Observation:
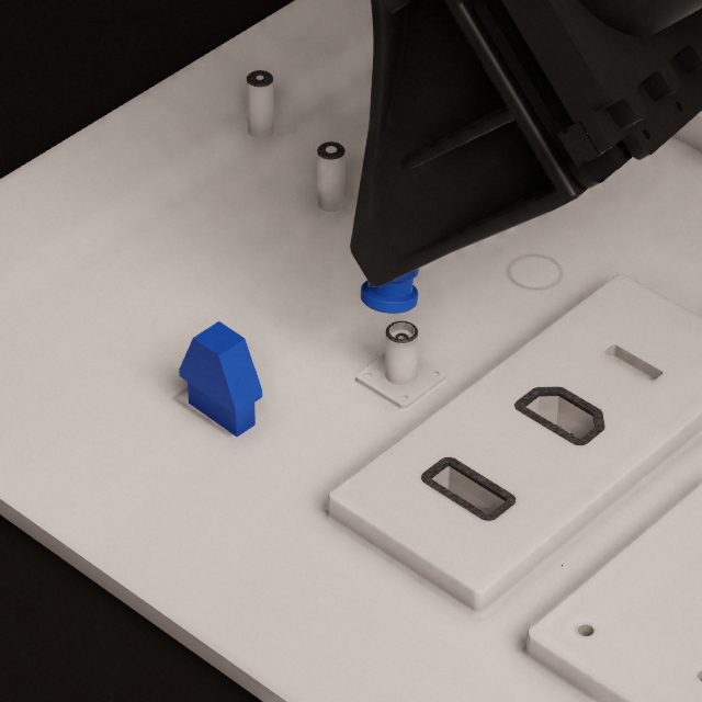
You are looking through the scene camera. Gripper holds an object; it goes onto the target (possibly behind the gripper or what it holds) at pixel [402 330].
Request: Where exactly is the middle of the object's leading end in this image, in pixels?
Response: (388, 300)
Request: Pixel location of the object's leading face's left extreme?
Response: (359, 297)
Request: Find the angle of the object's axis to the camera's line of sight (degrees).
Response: 62 deg
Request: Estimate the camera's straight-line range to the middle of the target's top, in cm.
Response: 72.2 cm
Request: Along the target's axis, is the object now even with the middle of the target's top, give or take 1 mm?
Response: No
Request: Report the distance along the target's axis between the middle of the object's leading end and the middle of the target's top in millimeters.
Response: 13.5 mm
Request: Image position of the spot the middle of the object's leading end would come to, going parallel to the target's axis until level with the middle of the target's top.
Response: (388, 340)
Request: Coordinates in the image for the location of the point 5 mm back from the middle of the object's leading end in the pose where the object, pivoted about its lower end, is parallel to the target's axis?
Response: (388, 285)
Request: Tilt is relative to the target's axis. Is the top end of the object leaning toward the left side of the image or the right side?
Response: Right side
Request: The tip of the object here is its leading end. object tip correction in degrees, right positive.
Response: 5
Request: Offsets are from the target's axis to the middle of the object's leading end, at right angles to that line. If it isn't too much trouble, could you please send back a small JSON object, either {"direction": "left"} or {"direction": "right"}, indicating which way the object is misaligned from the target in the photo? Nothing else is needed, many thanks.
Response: {"direction": "left"}
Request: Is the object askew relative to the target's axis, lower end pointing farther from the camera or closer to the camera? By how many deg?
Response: Closer, 13 deg
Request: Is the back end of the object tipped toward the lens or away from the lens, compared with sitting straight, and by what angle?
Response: Away from the lens, 13°
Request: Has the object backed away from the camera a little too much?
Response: No
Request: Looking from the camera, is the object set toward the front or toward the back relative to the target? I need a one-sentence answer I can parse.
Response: It is set toward the front.
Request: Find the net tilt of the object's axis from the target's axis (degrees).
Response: 14 deg
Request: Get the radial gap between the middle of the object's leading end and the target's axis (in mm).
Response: 5.3 mm
